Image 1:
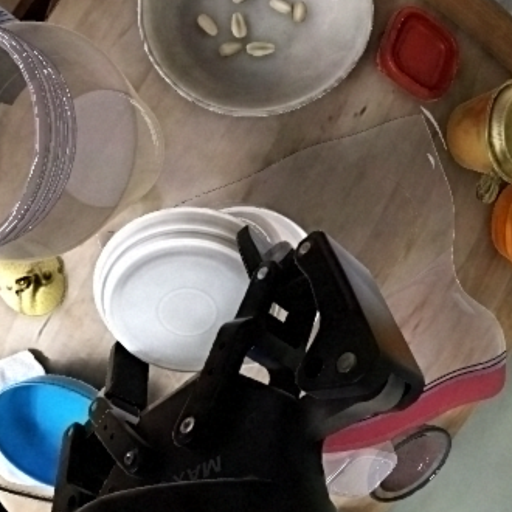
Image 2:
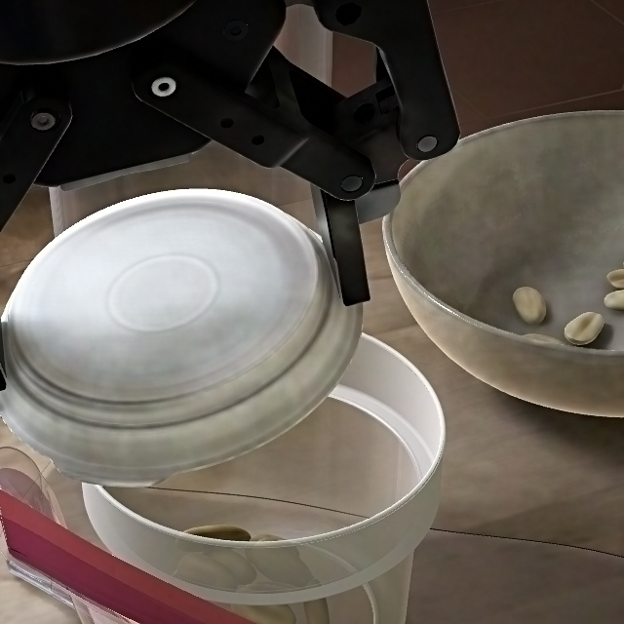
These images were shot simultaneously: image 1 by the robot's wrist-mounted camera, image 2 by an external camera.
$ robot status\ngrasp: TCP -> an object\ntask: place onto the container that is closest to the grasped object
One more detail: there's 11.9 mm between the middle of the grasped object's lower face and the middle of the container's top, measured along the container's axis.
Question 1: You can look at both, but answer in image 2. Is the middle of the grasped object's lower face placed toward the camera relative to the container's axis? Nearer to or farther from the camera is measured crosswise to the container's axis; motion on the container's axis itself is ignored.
No

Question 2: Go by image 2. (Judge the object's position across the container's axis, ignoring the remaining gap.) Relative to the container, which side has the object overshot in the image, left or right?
Left

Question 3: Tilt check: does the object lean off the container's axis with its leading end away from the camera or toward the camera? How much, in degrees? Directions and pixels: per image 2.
Away, 9°

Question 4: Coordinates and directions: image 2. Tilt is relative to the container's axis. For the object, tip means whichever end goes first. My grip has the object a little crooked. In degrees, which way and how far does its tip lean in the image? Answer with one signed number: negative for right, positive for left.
-10°

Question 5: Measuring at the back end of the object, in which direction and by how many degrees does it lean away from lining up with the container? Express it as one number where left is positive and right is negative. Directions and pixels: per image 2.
+10°
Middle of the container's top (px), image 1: (242, 292)
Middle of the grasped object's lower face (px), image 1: (189, 298)
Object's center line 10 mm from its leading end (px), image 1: (188, 309)
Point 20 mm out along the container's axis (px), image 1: (248, 305)
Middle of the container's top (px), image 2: (259, 419)
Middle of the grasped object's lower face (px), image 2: (173, 338)
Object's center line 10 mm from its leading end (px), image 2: (164, 309)
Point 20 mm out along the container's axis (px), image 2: (257, 353)
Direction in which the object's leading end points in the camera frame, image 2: [0.16, 0.72, 0.68]
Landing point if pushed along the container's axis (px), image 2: (175, 376)
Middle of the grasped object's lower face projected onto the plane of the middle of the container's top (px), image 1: (189, 290)
